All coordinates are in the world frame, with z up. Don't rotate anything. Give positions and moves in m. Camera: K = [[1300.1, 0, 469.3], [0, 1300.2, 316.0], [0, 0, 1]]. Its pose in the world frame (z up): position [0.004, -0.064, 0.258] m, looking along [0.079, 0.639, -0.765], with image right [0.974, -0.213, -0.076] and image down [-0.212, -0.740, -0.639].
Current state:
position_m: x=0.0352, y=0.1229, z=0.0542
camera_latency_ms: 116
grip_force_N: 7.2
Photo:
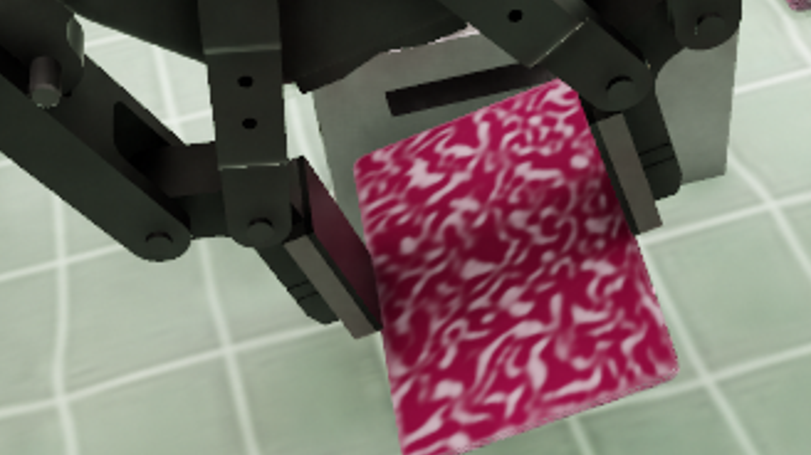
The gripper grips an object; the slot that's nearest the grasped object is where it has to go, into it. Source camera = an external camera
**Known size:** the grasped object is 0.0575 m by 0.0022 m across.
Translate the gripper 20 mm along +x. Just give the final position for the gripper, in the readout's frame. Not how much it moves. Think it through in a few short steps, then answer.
Now at x=0.0352, y=0.1229, z=0.0542
Move by x=0.0200, y=0.0000, z=0.0000
x: 0.0352 + 0.0200 = 0.0552
y: 0.1229 + 0.0000 = 0.1229
z: 0.0542 + 0.0000 = 0.0542
Answer: x=0.0552, y=0.1229, z=0.0542
